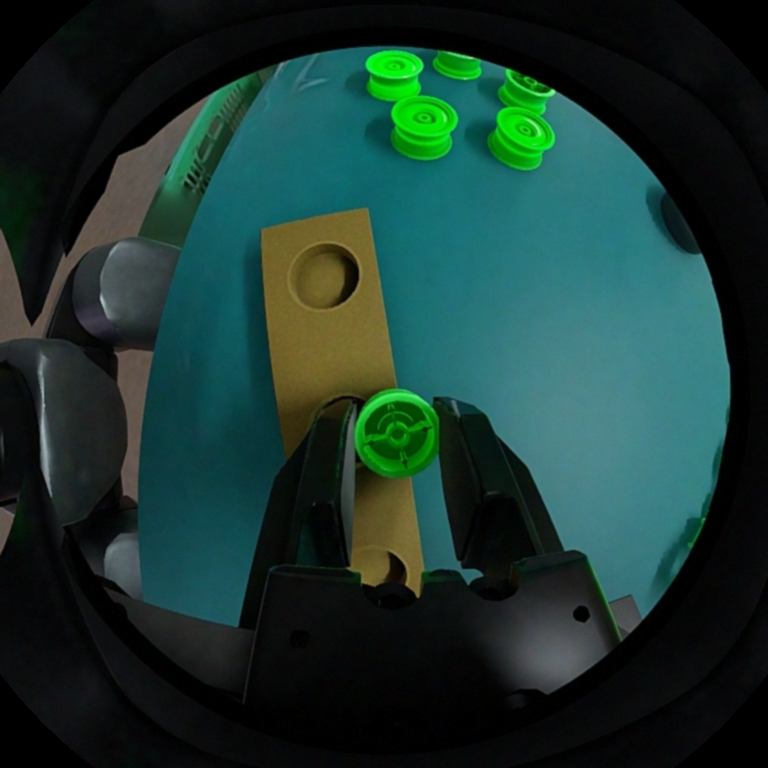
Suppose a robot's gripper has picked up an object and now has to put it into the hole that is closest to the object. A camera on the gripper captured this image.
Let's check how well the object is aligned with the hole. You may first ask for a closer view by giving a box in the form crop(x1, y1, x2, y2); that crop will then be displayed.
crop(220, 240, 480, 500)
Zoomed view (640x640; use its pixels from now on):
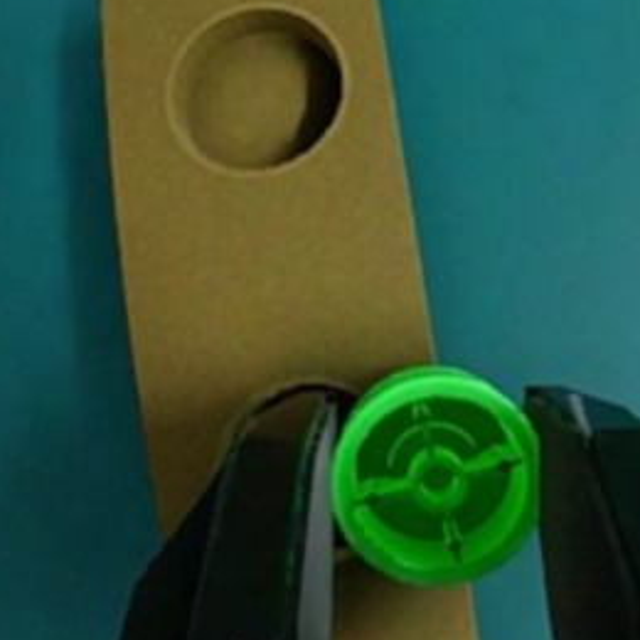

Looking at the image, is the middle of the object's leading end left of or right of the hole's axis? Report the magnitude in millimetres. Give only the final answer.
17.7 mm right

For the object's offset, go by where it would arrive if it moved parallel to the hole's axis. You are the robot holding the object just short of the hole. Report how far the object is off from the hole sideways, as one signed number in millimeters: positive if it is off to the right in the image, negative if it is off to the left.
+17.7 mm

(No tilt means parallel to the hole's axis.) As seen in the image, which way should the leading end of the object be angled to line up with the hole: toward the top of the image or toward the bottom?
bottom

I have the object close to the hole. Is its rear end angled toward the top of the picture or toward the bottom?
Bottom

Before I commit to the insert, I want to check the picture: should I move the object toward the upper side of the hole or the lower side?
Move it toward the lower side in the picture.

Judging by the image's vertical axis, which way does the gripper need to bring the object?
Down

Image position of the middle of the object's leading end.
(432, 460)

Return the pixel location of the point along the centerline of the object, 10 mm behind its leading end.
(436, 474)

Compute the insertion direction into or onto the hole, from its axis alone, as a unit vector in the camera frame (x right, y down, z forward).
[0.00, 0.02, 1.00]

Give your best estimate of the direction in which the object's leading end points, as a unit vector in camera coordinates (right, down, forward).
[-0.02, -0.06, 1.00]

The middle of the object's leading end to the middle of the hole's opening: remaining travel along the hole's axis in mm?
Unclear from nearly end-on: about 3 to 16 mm. A side view would help.

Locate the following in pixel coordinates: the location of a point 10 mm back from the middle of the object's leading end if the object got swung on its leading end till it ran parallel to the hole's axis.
(435, 468)

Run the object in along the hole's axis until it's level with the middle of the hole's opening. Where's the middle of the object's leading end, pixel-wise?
(431, 456)
